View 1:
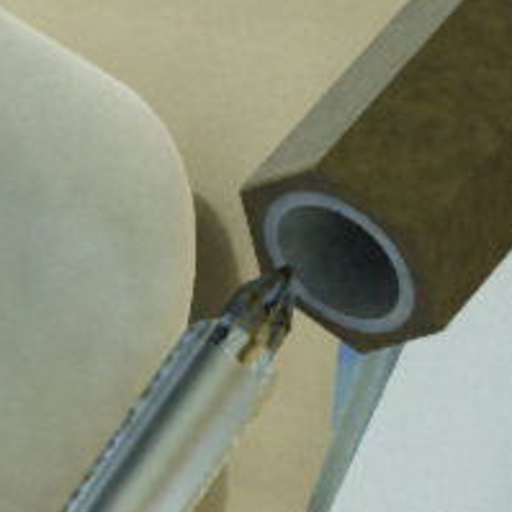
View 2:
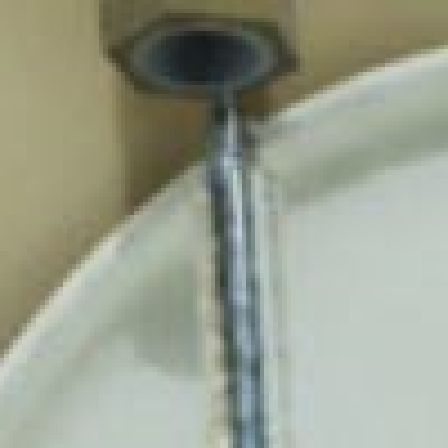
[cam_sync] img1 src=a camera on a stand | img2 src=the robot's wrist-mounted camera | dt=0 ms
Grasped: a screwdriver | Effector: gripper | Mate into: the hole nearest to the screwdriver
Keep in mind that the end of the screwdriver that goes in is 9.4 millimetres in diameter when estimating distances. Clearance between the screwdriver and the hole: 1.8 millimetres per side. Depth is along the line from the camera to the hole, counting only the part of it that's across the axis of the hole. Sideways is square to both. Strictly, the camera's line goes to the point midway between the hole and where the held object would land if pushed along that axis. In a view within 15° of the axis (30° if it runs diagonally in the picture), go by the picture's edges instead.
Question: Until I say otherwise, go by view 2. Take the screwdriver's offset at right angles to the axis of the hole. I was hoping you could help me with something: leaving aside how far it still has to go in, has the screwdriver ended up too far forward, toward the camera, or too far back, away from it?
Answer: forward

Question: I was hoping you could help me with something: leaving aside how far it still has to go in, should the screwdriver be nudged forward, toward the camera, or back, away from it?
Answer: back

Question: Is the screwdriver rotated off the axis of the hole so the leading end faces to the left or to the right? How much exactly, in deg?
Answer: 0°

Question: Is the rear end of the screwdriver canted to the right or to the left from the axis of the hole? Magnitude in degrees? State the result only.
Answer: 0°

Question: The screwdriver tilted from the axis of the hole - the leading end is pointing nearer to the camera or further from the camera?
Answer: nearer

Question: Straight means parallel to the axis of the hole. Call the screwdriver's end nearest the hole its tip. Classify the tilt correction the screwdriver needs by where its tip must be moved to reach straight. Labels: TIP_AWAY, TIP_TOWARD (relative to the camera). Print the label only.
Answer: TIP_AWAY

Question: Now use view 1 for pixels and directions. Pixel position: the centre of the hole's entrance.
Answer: (338, 262)

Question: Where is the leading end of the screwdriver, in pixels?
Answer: (291, 269)

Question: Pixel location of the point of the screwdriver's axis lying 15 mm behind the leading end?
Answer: (211, 386)

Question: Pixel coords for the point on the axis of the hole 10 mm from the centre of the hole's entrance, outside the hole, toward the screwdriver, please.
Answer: (277, 332)

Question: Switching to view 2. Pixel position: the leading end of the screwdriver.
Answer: (225, 88)

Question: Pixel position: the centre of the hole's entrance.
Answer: (202, 59)

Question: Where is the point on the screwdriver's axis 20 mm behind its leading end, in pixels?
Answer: (240, 256)

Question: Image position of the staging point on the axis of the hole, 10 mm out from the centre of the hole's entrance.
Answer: (208, 134)

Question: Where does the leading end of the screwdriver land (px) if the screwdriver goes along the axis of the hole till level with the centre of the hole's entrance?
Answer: (222, 45)

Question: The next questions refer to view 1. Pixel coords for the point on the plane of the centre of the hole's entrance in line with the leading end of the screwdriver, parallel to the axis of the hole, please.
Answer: (326, 230)

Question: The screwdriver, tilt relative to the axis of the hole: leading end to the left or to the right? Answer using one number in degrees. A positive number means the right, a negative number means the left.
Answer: -6

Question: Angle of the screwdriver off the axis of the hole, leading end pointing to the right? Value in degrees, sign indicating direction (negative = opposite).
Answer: -6
